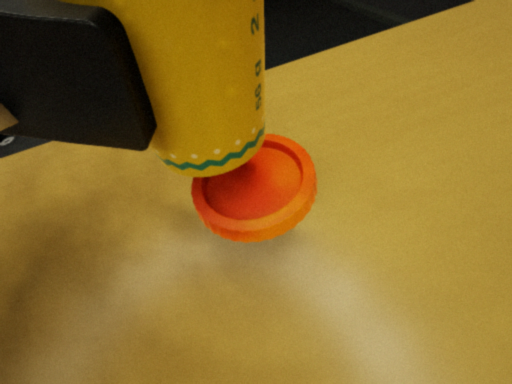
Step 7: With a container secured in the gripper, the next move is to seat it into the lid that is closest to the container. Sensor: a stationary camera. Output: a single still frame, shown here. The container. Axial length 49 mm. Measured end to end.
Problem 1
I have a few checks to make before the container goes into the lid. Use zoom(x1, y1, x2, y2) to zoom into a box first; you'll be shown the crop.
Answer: zoom(10, 0, 320, 310)
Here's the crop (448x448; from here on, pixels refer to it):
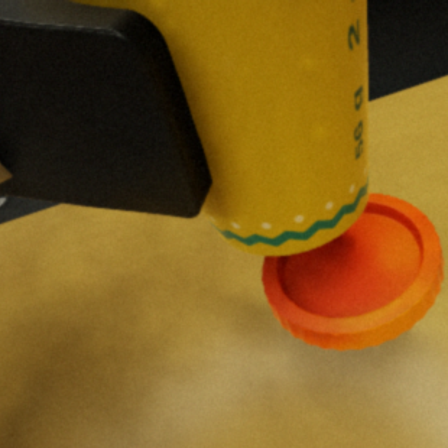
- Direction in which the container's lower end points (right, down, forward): [0.12, 0.61, 0.79]
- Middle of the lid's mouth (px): [347, 251]
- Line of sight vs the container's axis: 55 deg

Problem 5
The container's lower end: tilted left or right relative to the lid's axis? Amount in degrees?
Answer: 3 deg left

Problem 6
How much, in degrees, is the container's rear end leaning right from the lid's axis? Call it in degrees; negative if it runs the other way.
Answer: 3
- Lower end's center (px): [292, 199]
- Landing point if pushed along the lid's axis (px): [316, 253]
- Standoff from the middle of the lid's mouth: 19 mm

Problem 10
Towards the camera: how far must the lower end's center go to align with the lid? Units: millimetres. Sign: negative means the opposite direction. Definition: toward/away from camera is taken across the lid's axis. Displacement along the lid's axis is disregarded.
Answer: 3

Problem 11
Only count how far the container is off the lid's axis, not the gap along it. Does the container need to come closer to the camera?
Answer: Yes.
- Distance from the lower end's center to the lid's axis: 9 mm
